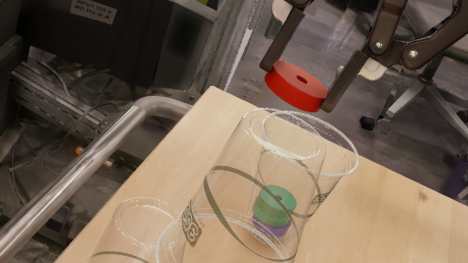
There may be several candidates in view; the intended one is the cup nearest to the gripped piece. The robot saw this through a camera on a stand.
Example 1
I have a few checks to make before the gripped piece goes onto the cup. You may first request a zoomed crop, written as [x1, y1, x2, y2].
[180, 50, 330, 200]
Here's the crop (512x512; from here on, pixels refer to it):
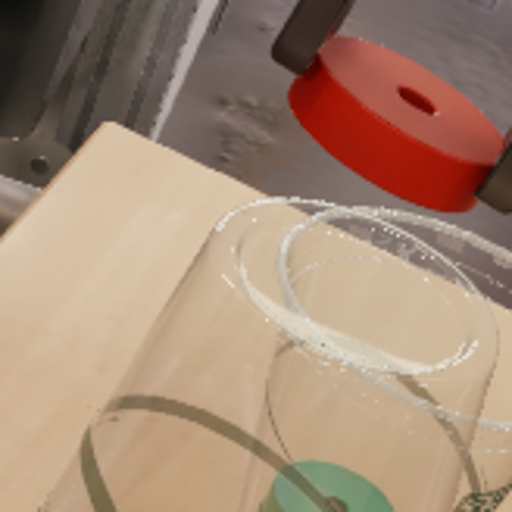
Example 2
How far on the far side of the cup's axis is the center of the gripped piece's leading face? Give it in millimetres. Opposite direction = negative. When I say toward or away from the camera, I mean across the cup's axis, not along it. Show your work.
Lower end at (382, 147), cup at (352, 298)
Gap along the axis ≈ 19.7 mm
Pushed straight on, it lands at (340, 241)
Its miss has a component of 46.6 px further from the camera
Scale that way ≈ 2.92 px/mm
Offset = 46.6 / 2.92 = 16.0 mm
Answer: 16.0
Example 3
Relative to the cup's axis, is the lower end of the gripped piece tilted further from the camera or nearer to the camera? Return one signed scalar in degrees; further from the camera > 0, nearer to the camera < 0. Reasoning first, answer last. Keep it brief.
If it were straight, the gripped piece would be seen about 64° from end-on
It's seen about 71° from end-on
Its top leans 71 - 64 = 7° further from the camera, so its lower end points nearer to the camera
Answer: -7
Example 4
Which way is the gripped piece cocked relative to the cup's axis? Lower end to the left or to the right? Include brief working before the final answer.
Lower end at (382, 147)
10 mm back along its center line: (413, 99)
If it were straight, that would be at (404, 97)
The difference has a component of 8.6 px to the right
At about 6.06 px/mm, that's 8.6 / 6.06 = 1.4 mm
Its top leans asin(1.4 / 10) = 8° that way, so its lower end points to the left
Answer: Left
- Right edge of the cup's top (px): (466, 349)
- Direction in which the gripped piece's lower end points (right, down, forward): [-0.48, 0.78, 0.41]
